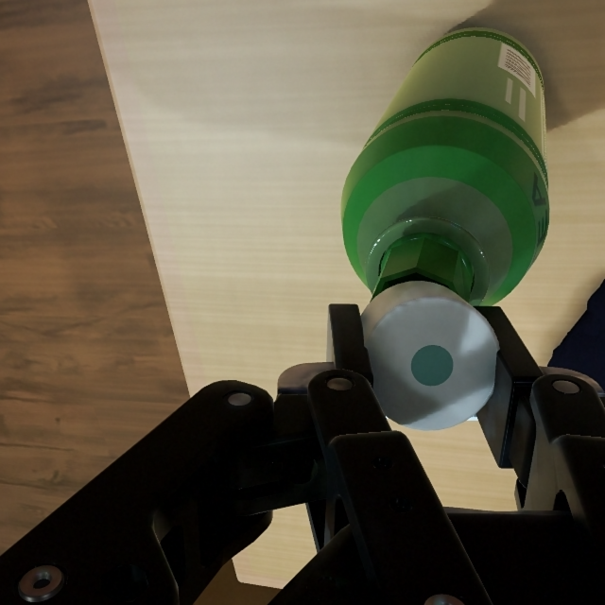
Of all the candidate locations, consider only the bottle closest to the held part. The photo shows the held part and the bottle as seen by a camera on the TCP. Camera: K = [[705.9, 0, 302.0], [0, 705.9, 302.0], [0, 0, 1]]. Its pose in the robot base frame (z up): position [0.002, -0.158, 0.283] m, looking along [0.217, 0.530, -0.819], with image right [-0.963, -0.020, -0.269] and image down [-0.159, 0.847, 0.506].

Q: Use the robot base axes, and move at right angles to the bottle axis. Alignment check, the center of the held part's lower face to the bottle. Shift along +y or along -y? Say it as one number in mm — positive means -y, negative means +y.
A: 2.5
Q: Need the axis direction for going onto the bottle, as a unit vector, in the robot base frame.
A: [0.00, 0.00, -1.00]
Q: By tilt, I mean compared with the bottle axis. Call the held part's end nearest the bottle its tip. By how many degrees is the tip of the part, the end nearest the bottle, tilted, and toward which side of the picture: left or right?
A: 13° to the left
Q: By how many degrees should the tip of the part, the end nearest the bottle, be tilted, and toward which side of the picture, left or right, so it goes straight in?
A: 13° to the right
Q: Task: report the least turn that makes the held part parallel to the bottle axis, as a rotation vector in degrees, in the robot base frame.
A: [-21, 15, 0]
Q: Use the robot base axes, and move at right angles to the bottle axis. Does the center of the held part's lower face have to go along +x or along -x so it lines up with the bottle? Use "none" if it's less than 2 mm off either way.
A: none
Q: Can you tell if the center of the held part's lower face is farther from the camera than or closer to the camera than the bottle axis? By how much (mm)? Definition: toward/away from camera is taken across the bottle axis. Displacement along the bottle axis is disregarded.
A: farther, 2.4 mm
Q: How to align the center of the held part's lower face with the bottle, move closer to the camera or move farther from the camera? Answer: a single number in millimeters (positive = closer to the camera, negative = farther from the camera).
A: 2.4
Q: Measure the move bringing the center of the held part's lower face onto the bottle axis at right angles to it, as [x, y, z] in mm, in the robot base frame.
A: [1.4, -2.5, 0.0]
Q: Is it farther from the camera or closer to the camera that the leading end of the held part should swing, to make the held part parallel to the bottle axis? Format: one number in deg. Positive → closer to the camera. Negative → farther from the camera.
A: 23
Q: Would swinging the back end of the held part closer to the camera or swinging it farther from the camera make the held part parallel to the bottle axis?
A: farther
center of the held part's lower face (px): (415,341)
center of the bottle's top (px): (416,310)
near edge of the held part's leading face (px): (425,280)
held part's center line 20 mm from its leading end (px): (431,364)
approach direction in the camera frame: [0.27, -0.51, 0.82]
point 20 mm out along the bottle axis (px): (404,356)
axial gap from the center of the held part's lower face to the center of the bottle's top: 9.8 mm
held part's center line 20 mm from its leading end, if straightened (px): (402,392)
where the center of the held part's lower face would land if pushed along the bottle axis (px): (420,320)
